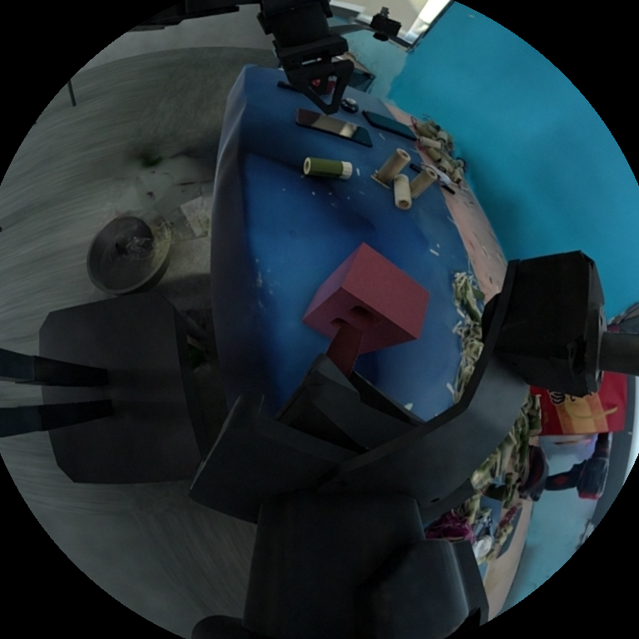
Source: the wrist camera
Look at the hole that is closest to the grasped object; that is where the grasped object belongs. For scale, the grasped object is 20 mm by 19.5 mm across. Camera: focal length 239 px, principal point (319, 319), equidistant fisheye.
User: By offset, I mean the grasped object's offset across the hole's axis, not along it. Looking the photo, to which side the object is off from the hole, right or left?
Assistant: Left

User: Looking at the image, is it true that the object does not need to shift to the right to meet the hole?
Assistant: No

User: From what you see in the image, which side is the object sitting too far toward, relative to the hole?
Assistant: The left

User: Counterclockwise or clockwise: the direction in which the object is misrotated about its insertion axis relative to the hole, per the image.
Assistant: counterclockwise

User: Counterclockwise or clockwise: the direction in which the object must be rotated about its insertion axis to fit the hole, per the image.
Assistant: clockwise

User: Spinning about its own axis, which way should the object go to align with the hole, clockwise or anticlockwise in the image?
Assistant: It should go clockwise.
